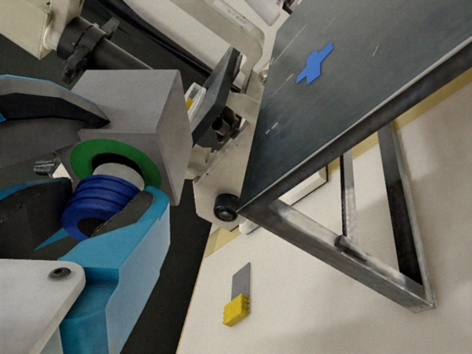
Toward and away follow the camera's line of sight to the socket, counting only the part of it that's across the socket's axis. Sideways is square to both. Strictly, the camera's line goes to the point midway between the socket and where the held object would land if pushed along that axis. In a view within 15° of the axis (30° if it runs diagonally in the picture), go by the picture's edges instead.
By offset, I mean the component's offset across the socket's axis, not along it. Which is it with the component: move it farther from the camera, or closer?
Move it closer to the camera, 1.6 mm.

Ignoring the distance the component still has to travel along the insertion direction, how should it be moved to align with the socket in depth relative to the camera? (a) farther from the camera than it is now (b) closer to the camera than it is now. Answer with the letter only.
b

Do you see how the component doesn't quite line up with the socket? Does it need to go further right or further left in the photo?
It needs to go further left.

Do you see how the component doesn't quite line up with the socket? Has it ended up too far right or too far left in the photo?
It's ended up too far right.

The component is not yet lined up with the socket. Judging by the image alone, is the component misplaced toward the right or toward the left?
Toward the right
